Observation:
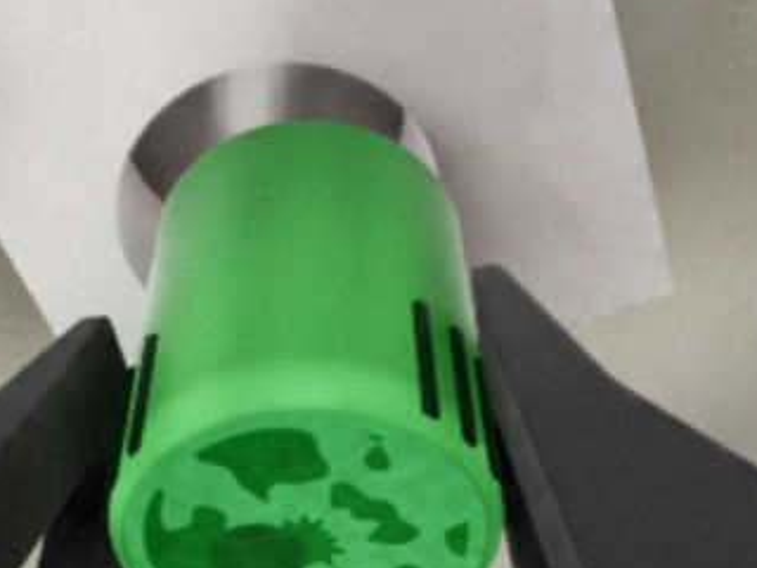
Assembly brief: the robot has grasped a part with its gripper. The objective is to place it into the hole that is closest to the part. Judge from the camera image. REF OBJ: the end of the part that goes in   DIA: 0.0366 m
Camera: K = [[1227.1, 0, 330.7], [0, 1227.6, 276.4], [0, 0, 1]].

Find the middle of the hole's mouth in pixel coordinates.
[280, 213]

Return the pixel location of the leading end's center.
[309, 248]

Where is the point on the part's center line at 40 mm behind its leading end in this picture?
[306, 498]

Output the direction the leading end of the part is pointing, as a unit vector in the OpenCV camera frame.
[-0.01, -0.62, 0.79]

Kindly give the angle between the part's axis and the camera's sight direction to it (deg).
37 degrees

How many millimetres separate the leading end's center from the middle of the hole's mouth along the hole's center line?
4.2 mm

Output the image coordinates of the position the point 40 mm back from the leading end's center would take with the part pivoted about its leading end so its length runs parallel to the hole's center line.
[351, 471]

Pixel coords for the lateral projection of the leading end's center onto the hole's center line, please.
[283, 230]

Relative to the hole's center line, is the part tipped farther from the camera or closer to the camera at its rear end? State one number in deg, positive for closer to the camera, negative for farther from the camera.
-4

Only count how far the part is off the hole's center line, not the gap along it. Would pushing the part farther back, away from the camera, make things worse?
Yes

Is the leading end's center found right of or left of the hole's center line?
Right

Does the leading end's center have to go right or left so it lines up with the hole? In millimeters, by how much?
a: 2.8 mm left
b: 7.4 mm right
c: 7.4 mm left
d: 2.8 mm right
a

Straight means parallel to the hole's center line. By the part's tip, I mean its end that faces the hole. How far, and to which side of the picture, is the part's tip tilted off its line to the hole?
7° to the right

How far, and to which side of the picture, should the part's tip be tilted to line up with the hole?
7° to the left
